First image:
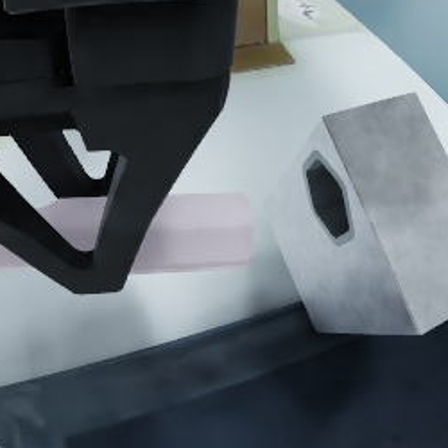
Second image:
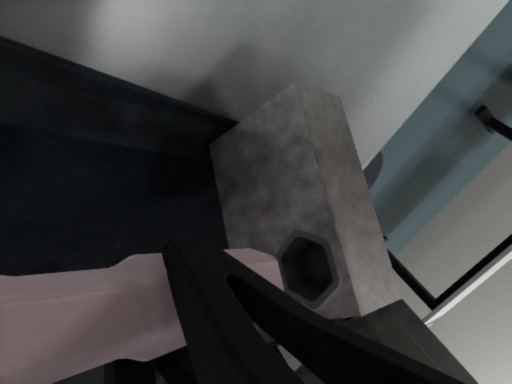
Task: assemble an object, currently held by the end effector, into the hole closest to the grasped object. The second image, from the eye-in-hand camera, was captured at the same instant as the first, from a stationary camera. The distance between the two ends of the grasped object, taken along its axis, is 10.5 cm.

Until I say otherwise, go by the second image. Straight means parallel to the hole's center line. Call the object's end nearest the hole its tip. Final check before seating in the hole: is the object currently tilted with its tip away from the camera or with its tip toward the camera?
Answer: It is tilted with its tip 18° away from the camera.

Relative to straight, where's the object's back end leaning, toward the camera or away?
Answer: It's leaning toward the camera.

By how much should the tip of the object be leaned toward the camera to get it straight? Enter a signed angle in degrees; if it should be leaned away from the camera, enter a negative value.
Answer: 18°
